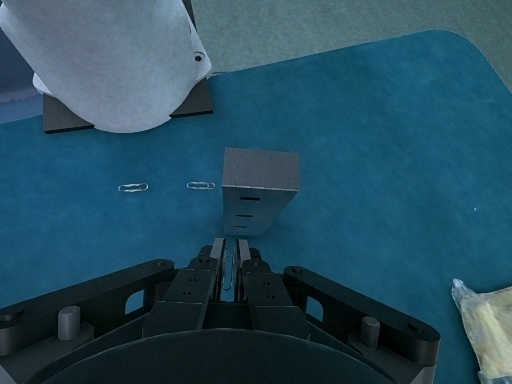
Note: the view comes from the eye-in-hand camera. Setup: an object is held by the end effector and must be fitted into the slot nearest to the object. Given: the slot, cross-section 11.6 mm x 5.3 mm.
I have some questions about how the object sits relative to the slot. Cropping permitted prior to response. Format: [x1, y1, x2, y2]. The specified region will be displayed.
[190, 200, 290, 300]
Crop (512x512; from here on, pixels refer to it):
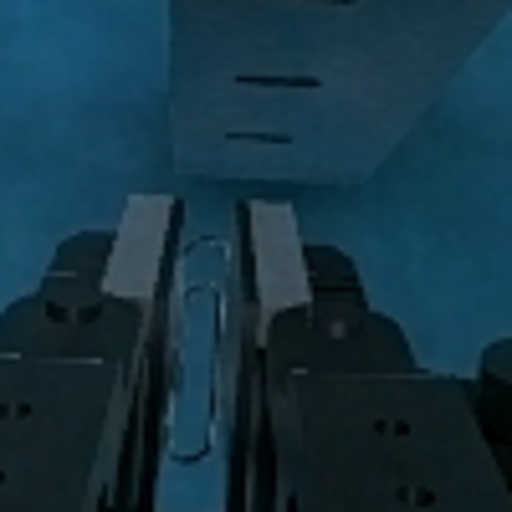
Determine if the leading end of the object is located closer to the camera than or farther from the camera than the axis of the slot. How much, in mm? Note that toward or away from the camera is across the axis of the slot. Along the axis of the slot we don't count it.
Can't tell exactly from this view: somewhere between 9 mm closer and 4 mm farther. A closer look or another angle would help.
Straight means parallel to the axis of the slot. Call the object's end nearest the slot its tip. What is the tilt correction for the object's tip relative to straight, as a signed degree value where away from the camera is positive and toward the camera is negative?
-15°
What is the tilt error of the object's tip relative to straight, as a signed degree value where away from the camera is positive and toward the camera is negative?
+15°
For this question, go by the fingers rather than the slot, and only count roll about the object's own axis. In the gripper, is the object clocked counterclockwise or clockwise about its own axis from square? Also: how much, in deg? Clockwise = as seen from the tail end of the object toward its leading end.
Can't tell exactly from this view: somewhere between 16° clockwise and 26° counterclockwise. A closer look or another angle would help.
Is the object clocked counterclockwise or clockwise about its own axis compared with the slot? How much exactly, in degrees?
Can't tell exactly from this view: somewhere between 21° clockwise and 21° counterclockwise. A closer look or another angle would help.
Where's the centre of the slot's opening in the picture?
(277, 81)
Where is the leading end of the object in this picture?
(207, 236)
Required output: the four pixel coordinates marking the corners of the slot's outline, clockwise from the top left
(234, 74), (323, 79), (319, 88), (233, 83)
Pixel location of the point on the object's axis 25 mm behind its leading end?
(192, 438)
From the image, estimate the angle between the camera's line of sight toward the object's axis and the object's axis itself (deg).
69°
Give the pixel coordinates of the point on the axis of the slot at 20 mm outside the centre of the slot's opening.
(270, 234)
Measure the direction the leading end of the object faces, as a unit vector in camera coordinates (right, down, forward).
[0.01, -0.84, 0.54]
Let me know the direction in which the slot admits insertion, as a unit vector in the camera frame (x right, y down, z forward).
[0.03, -0.95, 0.31]
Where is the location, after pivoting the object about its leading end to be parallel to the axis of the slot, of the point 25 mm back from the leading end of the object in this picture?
(193, 444)
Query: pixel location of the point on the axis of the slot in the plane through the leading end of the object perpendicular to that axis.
(269, 239)
